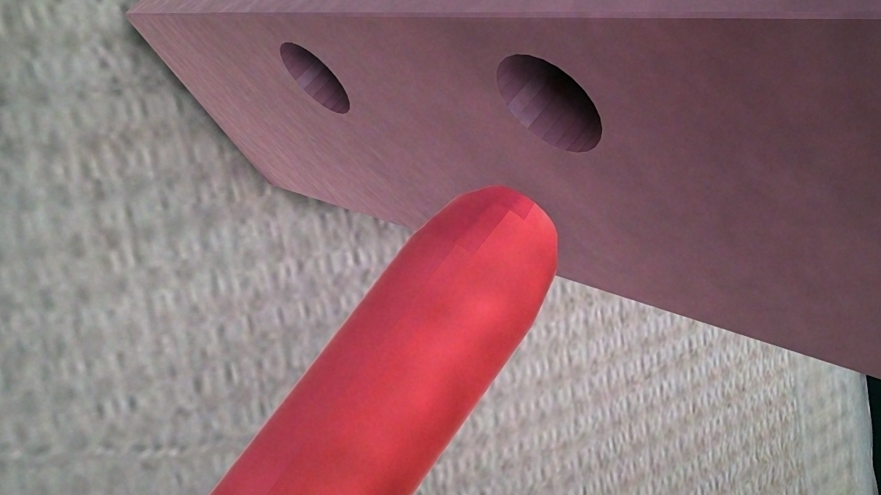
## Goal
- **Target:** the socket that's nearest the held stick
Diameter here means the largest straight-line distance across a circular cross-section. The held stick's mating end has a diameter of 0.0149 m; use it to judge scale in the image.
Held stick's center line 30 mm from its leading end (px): (335, 457)
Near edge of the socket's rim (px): (569, 75)
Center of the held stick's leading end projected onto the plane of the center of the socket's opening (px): (615, 98)
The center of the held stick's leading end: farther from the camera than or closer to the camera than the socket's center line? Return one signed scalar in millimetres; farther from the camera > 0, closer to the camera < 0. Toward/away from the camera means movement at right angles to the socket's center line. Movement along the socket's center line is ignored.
-10.1
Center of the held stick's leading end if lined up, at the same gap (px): (458, 211)
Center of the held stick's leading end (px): (520, 216)
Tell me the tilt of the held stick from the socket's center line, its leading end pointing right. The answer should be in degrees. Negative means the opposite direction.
-1
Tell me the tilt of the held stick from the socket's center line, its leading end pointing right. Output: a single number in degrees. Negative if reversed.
-1
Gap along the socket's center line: 18.3 mm
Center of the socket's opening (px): (547, 105)
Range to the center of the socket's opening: 9.9 cm
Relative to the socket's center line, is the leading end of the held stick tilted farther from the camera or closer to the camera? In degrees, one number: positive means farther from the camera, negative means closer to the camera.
3
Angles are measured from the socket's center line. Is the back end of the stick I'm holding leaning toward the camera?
Yes.
